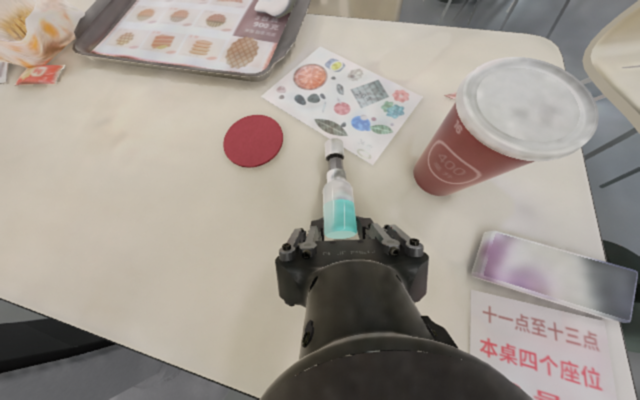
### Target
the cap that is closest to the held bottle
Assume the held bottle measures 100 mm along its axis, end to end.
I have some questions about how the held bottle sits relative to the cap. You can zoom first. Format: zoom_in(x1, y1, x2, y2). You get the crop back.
zoom_in(290, 140, 390, 240)
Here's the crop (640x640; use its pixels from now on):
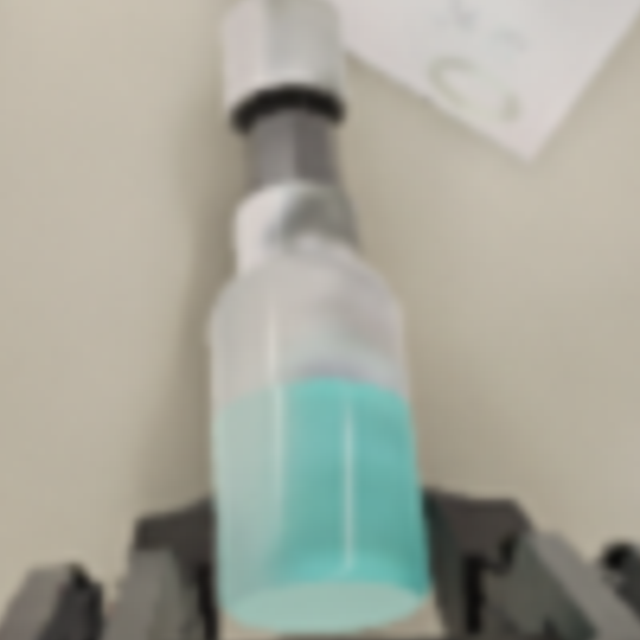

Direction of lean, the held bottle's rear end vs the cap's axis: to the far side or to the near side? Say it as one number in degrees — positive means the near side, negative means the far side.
8.5

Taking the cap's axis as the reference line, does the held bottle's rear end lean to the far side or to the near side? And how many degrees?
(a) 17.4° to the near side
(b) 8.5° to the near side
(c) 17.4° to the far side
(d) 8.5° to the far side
b

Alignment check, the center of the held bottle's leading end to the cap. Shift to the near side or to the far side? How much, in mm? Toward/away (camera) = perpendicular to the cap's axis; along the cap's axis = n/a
Hard to tell from this view: somewhere between 7.0 mm to the near side and 4.0 mm to the far side. A closer look or another angle would help.
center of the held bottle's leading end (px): (290, 139)
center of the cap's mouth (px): (287, 115)
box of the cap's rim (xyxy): [236, 88, 339, 141]
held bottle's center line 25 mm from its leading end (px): (298, 241)
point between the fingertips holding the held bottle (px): (313, 498)
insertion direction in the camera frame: [-0.04, -0.95, 0.30]
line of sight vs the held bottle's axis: 52.7°
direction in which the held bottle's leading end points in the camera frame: [-0.02, -0.90, 0.44]
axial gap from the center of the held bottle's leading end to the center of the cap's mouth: 3.8 mm
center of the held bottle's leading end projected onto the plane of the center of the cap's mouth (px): (289, 123)
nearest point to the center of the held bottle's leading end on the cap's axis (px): (288, 131)
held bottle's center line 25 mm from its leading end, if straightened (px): (298, 249)
